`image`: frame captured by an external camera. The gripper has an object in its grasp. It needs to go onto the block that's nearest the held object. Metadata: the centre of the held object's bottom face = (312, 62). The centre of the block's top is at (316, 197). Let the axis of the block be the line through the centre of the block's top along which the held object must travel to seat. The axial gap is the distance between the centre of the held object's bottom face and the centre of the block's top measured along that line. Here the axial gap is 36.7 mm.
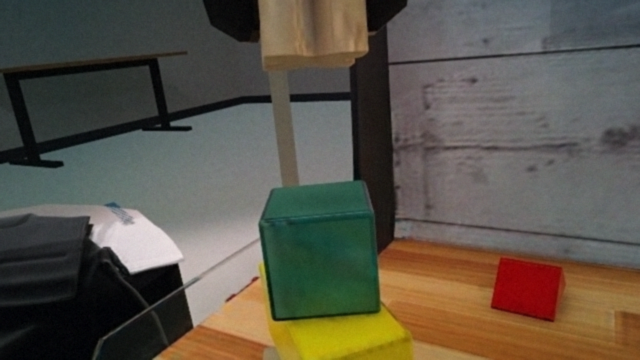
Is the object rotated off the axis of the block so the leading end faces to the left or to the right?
left

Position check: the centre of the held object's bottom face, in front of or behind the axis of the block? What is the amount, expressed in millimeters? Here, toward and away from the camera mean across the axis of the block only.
in front, 2 mm

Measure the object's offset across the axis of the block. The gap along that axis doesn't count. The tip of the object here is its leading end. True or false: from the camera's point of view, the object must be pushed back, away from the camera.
True

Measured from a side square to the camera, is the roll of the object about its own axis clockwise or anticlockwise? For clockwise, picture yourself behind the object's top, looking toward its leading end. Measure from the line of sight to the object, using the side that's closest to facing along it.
anticlockwise

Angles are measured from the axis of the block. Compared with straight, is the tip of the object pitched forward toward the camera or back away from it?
The tip is pitched forward toward the camera.

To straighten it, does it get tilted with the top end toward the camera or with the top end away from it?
Top toward

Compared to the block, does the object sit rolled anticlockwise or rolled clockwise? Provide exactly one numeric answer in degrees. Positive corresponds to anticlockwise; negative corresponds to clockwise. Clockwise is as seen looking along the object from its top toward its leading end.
+9

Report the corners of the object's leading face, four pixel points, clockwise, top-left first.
(263, 57), (370, 51), (350, 66), (263, 71)

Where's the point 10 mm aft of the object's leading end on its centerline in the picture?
(309, 21)

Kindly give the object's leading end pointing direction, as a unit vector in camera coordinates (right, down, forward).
[0.07, 0.99, 0.11]

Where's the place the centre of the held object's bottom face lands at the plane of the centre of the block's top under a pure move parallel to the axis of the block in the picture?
(326, 199)

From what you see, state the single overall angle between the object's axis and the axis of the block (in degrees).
10 deg
